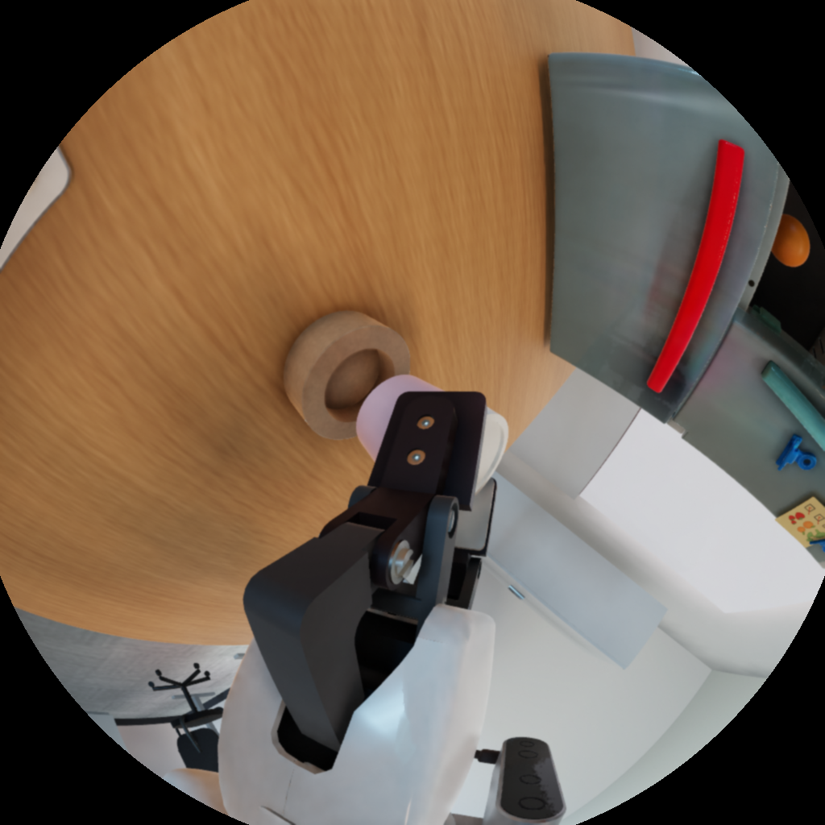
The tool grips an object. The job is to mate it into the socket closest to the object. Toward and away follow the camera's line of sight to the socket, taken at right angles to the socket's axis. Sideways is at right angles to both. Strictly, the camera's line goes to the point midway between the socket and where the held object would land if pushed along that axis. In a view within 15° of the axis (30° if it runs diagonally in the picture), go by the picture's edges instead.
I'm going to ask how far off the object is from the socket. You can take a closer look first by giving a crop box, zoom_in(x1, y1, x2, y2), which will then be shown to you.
zoom_in(280, 280, 480, 480)
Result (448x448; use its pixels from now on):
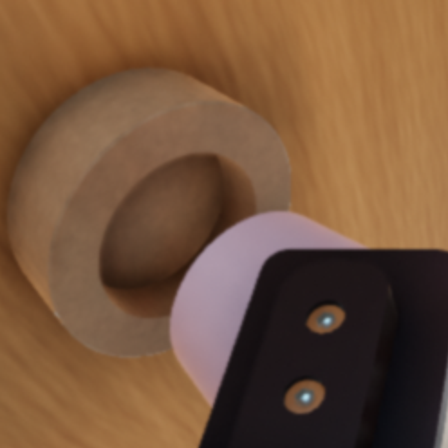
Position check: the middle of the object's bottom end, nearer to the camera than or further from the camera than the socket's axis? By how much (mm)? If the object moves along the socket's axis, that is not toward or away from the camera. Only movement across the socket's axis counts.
2.4 mm nearer
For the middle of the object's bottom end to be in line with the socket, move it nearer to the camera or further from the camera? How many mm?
2.4 mm further
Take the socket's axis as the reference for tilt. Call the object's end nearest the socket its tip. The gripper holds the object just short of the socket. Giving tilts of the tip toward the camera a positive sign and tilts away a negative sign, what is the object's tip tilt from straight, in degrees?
-6°
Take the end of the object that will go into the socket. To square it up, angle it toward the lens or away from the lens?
Toward the lens
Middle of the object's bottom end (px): [255, 301]
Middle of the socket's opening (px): [182, 239]
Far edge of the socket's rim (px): [226, 277]
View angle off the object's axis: 48°
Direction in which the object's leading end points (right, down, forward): [-0.61, -0.48, 0.63]
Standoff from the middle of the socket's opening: 32.4 mm
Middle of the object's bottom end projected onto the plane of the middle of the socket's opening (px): [177, 234]
